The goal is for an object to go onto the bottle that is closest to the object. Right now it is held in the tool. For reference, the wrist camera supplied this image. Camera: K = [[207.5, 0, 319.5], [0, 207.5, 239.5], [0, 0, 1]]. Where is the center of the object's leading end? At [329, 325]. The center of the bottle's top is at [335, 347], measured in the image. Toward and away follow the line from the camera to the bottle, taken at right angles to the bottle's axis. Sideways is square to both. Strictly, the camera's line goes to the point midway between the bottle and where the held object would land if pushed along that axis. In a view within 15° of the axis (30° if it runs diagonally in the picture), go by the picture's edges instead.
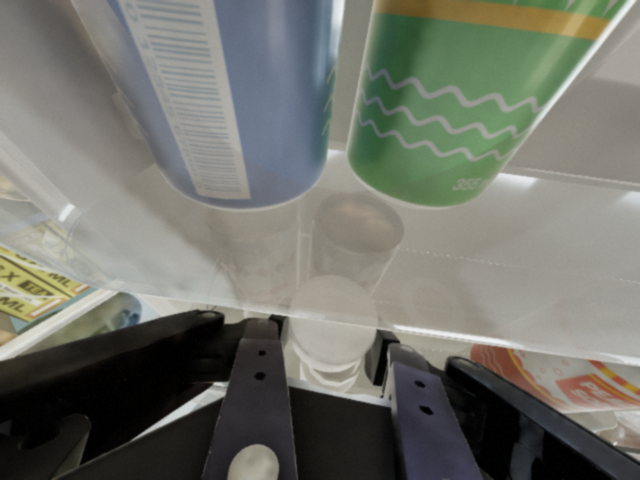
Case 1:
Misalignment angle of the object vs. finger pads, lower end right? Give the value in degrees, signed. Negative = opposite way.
-1
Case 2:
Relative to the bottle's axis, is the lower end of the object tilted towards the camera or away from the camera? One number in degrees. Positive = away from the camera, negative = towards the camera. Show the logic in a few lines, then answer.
If it were straight, the object would be seen about 22° from end-on
It's seen about 19° from end-on
Its rear end leans 22 - 19 = 3° towards the camera, so its lower end points away from the camera
Answer: 3
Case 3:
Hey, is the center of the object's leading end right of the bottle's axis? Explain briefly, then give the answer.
Lower end at [329, 325], bottle at [335, 347]
Gap along the axis ≈ 31.2 mm
Pushed straight on, it lands at [323, 343]
Its miss has a component of 13.1 px left
Scale that way ≈ 1.57 px/mm
Offset = 13.1 / 1.57 = 8.3 mm
Answer: No
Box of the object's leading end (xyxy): [288, 288, 368, 372]
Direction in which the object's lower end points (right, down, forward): [-0.09, 0.63, 0.77]
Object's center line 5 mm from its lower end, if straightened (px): [330, 322]
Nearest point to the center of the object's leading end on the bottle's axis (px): [344, 330]
